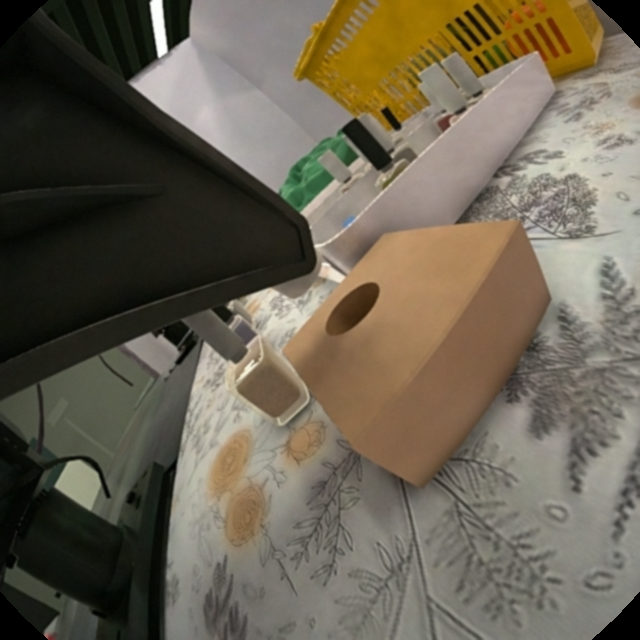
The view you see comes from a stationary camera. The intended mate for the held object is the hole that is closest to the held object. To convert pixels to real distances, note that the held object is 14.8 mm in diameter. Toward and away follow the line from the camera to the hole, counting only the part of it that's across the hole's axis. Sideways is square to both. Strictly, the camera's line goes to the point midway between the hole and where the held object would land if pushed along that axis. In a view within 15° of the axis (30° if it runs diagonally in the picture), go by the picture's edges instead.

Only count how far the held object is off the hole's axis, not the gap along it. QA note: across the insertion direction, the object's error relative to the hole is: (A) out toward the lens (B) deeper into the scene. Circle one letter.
A

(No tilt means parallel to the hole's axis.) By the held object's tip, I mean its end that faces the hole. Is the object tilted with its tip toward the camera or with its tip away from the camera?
It's tilted 15° with its tip away from the camera.

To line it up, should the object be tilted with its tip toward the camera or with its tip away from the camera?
Tilt it 15° with its tip toward the camera.

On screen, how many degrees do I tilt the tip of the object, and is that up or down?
10°, down

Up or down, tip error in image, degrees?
Up 10°

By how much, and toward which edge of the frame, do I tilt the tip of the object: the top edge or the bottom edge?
10° toward the bottom edge

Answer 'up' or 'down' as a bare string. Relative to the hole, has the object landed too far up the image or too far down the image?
down

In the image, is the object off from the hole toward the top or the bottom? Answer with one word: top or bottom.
bottom

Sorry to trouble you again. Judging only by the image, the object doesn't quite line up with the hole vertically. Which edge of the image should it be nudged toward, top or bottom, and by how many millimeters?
Top, 2.6 mm
